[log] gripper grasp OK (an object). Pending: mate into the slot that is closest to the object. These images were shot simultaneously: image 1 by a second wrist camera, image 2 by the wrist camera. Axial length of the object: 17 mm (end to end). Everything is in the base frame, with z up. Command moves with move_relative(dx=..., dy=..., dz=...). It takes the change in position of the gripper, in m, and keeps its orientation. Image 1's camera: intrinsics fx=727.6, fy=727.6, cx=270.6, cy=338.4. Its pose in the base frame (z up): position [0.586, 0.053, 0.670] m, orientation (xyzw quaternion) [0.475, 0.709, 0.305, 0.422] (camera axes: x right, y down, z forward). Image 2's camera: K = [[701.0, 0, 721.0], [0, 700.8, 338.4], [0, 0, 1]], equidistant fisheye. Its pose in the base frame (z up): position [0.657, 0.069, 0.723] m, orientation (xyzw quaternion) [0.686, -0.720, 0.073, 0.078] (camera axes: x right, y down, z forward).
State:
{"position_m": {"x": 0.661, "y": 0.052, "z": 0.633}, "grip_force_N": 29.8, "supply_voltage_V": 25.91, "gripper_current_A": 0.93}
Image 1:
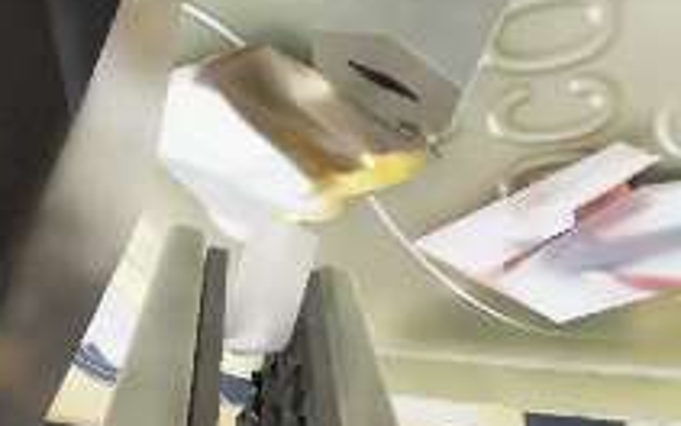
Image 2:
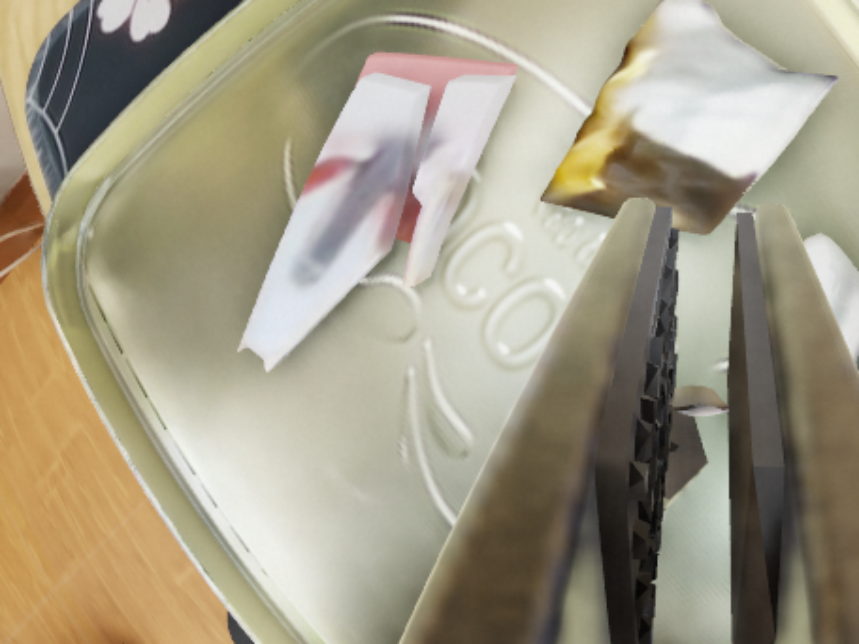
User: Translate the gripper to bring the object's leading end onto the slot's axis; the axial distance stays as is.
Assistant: move_relative(dx=-0.003, dy=0.002, dz=0.002)
